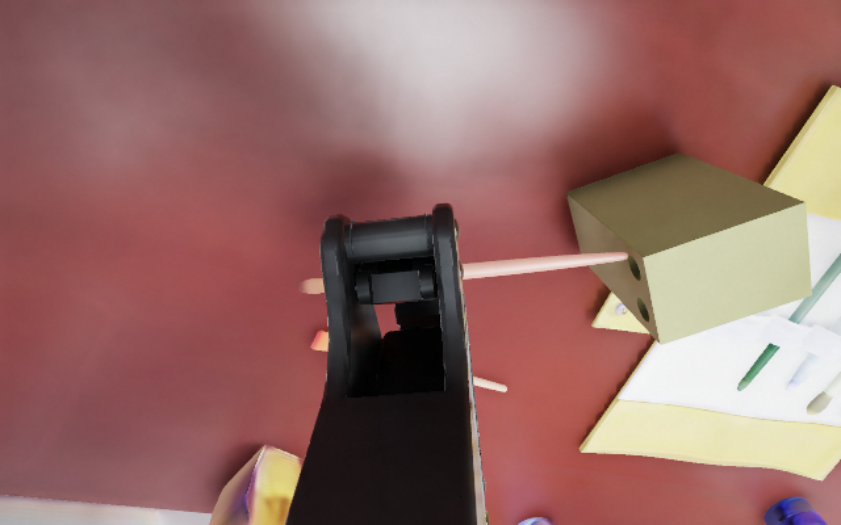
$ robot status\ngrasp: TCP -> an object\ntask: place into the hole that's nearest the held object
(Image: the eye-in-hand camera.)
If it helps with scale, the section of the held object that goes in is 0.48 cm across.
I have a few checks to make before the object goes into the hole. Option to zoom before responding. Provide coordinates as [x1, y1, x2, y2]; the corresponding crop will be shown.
[510, 200, 650, 340]
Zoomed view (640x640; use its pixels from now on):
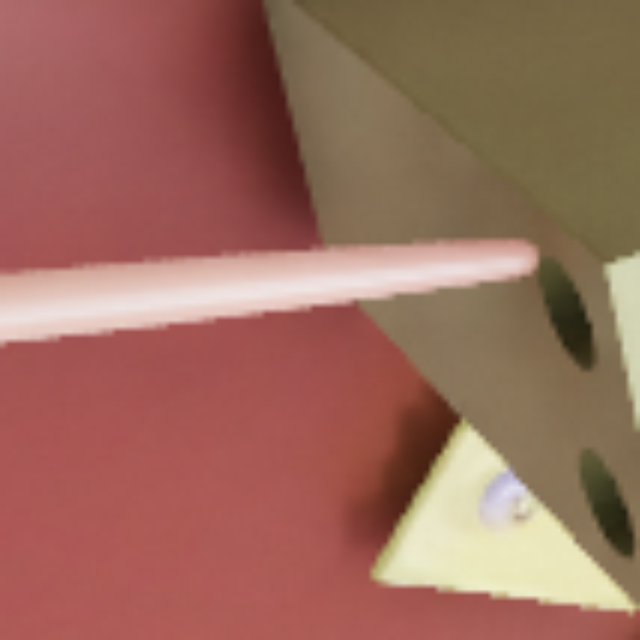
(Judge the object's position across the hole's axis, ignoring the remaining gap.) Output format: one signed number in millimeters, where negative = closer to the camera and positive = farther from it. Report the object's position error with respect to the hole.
-2.2
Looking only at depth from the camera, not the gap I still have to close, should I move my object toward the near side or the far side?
Toward the far side.
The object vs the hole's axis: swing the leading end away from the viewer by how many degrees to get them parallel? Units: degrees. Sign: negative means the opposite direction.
0
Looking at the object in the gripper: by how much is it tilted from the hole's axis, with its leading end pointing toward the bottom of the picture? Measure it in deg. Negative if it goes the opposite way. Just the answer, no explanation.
14
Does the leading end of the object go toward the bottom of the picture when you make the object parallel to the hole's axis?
no
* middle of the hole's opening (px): x=566, y=312
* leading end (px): x=532, y=256
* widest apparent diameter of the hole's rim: 123 px
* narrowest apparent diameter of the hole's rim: 36 px
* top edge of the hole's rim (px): x=543, y=254
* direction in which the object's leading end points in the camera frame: [0.99, -0.10, -0.09]
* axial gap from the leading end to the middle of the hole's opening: 1.4 mm
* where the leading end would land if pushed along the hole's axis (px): x=552, y=249
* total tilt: 14°
